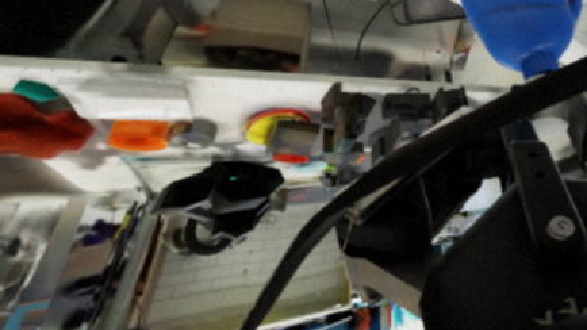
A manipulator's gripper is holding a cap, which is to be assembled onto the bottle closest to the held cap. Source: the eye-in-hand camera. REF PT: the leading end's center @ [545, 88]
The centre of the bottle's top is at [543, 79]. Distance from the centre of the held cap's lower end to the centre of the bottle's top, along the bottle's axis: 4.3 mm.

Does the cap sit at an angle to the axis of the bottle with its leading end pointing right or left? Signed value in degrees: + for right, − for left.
11
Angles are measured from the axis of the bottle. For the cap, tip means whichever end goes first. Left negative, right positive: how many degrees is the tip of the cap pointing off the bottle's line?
11°
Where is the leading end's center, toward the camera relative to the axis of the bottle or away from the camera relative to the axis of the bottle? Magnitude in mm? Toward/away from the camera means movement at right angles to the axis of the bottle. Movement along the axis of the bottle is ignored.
2 mm away
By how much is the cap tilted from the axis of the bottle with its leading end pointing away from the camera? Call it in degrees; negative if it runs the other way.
11
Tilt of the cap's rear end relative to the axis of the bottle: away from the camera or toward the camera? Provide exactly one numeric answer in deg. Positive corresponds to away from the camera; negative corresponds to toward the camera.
-11
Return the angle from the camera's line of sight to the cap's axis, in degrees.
53
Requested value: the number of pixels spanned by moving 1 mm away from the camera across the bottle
0.9
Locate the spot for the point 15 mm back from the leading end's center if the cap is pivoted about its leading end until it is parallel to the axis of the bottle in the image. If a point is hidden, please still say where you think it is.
[554, 114]
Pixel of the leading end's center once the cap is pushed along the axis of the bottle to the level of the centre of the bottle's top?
[542, 81]
